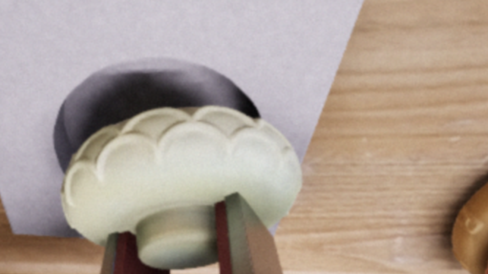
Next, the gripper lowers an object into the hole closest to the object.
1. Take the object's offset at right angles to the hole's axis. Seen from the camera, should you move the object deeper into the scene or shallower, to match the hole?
Deeper
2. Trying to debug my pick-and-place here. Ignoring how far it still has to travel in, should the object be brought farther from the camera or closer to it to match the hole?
Farther
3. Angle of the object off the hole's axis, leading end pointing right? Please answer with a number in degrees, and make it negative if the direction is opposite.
-8
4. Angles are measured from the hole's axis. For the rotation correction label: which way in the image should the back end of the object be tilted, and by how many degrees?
Left, 8°
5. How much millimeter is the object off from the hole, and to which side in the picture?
5.9 mm to the right
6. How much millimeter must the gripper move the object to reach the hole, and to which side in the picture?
5.9 mm to the left
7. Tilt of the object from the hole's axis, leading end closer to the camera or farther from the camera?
closer
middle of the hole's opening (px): x=157, y=154
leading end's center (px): x=175, y=169
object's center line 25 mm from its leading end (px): x=186, y=249
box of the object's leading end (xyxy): [73, 101, 280, 212]
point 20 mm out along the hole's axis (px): x=154, y=200
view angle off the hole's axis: 40 degrees
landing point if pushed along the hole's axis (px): x=176, y=151
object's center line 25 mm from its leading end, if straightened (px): x=175, y=236
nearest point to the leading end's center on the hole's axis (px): x=156, y=173
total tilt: 18 degrees
